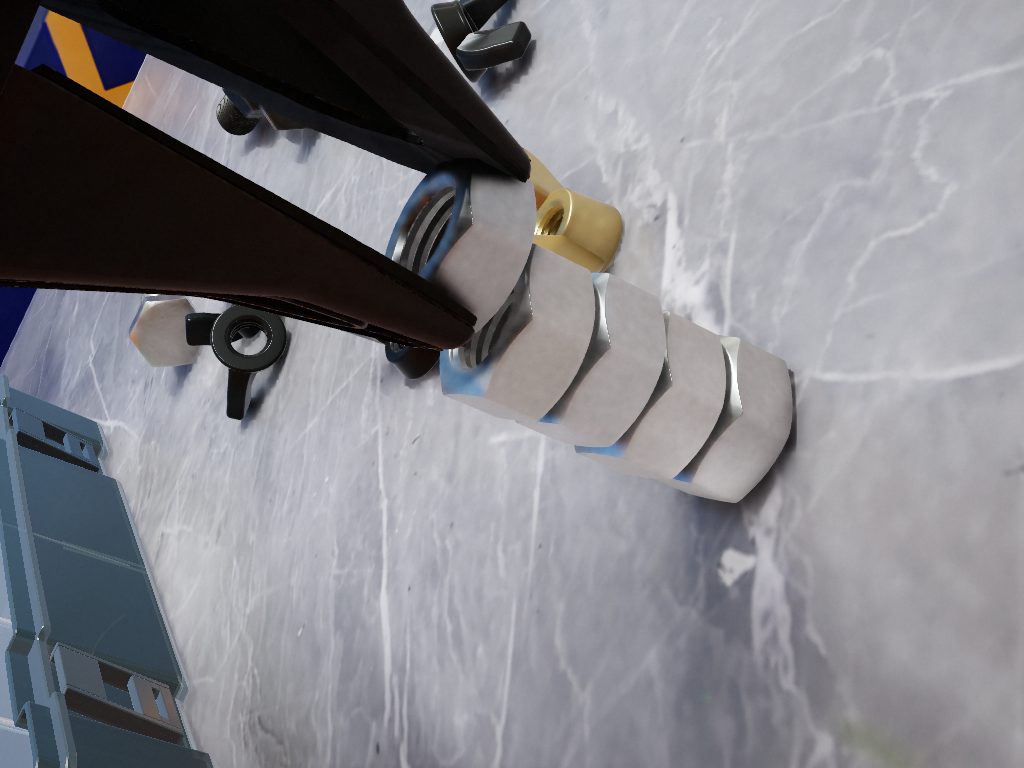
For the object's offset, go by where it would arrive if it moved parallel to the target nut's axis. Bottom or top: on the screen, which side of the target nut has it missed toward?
top

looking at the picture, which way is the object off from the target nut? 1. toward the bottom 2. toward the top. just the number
2
